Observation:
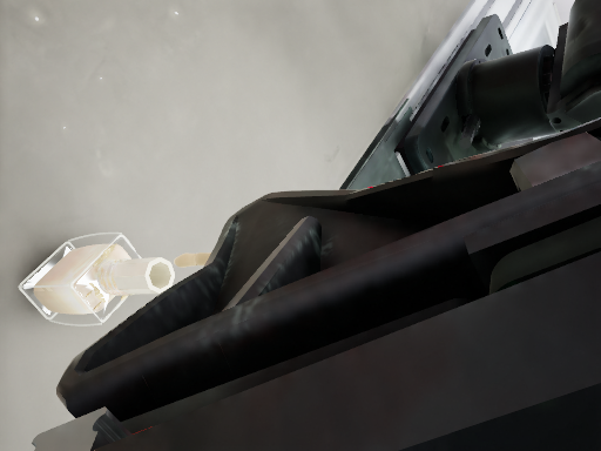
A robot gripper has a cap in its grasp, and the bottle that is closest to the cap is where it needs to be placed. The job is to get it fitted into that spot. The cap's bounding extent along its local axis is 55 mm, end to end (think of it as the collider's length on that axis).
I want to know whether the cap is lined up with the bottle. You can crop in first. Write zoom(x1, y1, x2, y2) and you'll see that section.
zoom(50, 170, 220, 340)
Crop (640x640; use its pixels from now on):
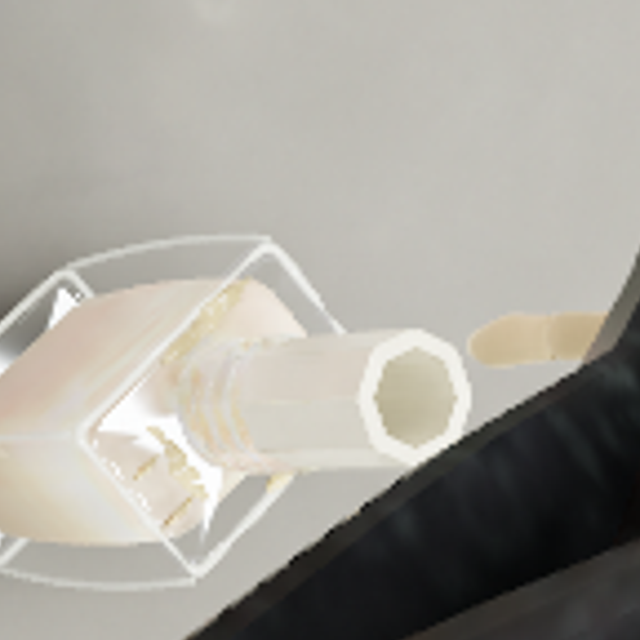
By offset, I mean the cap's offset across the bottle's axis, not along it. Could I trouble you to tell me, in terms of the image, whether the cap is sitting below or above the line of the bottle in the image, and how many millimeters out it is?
Above, 4 mm
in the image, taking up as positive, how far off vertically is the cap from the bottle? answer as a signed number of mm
+4 mm
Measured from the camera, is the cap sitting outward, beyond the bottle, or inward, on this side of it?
Inward
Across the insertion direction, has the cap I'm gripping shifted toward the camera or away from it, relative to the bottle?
It has shifted toward the camera.
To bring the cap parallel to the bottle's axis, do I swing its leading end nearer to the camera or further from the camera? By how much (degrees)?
Nearer, 2 degrees
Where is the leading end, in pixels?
(478, 342)
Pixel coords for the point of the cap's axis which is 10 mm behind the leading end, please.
(563, 336)
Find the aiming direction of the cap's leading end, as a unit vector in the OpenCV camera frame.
[-0.73, 0.08, 0.68]
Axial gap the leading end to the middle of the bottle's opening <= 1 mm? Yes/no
No
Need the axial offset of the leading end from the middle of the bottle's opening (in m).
0.019 m
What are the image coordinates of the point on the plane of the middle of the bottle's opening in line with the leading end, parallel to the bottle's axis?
(330, 352)
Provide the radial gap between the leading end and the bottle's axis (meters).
0.009 m
